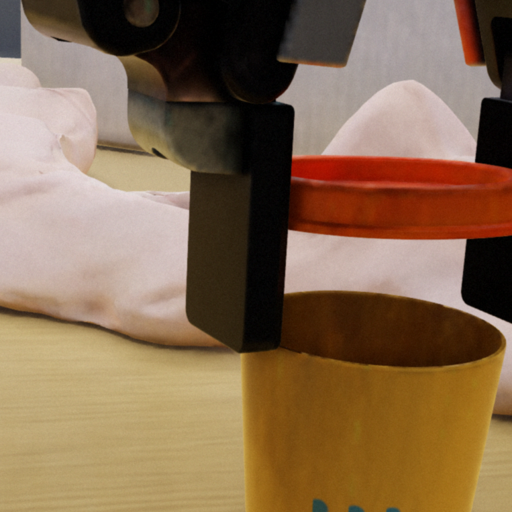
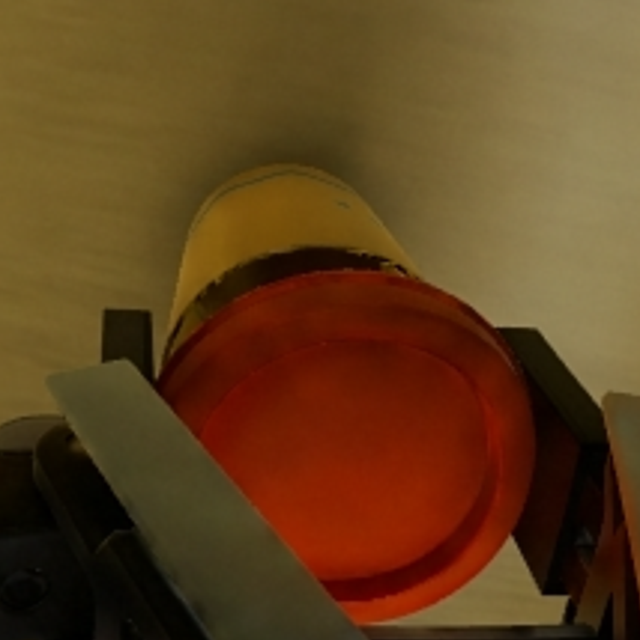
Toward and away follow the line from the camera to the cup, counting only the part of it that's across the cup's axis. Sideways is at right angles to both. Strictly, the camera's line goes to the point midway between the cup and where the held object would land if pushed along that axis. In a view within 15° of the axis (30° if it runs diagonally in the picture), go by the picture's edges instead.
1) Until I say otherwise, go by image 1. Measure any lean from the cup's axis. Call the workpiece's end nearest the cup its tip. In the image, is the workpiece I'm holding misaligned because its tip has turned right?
Yes
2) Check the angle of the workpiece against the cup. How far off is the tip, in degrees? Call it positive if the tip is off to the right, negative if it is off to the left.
+4°
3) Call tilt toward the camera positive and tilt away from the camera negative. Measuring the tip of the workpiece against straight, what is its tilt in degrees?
+3°
